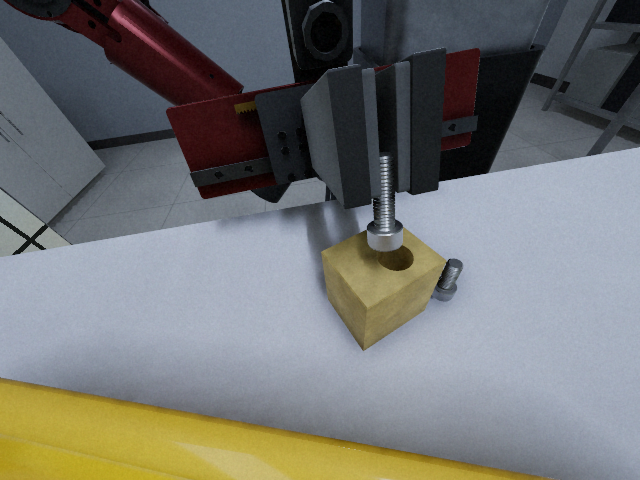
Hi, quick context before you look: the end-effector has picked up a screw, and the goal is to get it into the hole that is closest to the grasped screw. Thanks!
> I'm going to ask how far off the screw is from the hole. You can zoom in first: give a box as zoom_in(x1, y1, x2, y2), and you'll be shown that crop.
zoom_in(300, 90, 530, 320)
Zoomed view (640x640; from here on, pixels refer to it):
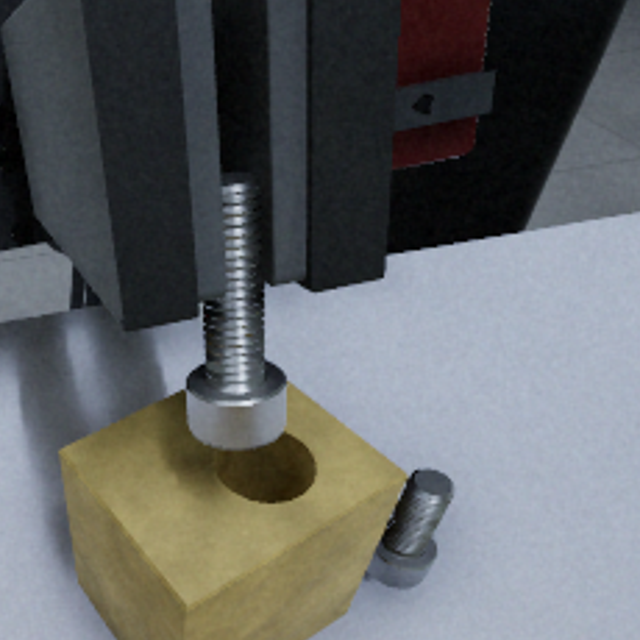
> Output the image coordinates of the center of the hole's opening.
(264, 463)
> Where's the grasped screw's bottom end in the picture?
(236, 426)
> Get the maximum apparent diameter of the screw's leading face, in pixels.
97
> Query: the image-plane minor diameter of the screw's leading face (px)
52
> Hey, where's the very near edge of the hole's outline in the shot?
(258, 502)
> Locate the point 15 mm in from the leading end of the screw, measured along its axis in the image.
(233, 296)
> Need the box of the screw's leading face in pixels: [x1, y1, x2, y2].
[188, 401, 285, 453]
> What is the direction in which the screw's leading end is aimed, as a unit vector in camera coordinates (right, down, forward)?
[0.16, 0.84, 0.52]
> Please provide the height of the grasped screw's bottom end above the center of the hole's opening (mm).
9.8
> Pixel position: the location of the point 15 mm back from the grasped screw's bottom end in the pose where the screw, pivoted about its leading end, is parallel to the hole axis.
(252, 314)
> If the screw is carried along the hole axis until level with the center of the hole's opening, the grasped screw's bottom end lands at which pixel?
(228, 482)
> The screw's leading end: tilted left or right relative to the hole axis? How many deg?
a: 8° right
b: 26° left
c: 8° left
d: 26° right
a
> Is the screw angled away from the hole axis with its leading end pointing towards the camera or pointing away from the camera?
Towards
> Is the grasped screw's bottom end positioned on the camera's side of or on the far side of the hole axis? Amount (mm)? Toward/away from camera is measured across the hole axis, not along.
3.9 mm to the camera's side
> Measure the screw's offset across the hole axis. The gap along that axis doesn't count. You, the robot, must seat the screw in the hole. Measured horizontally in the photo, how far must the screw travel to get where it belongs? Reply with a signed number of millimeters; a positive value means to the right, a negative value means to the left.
+3.6 mm
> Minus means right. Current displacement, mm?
3.6 mm
